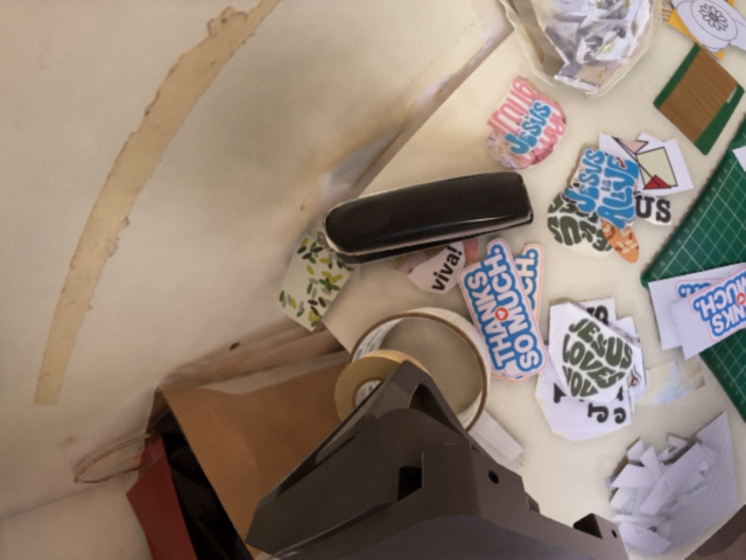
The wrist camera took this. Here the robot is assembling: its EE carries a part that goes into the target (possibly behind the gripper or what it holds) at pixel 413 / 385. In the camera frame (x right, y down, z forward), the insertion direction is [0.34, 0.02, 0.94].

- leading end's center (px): [391, 397]
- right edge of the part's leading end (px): [439, 403]
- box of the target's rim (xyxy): [350, 317, 482, 448]
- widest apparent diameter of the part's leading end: 98 px
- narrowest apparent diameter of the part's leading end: 84 px
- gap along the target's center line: 30.6 mm
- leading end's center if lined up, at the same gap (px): [397, 402]
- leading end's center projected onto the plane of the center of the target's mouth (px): [407, 381]
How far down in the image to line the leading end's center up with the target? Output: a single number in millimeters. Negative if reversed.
2.3
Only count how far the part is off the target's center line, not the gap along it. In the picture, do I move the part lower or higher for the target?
Move it lower in the picture.
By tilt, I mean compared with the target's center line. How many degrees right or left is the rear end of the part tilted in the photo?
6° left.
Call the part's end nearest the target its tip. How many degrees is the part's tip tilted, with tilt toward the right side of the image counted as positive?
6°
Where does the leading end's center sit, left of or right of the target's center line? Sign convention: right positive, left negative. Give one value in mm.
-3.2
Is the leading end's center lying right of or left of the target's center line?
left
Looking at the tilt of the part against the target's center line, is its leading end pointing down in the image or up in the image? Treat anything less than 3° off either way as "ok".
up
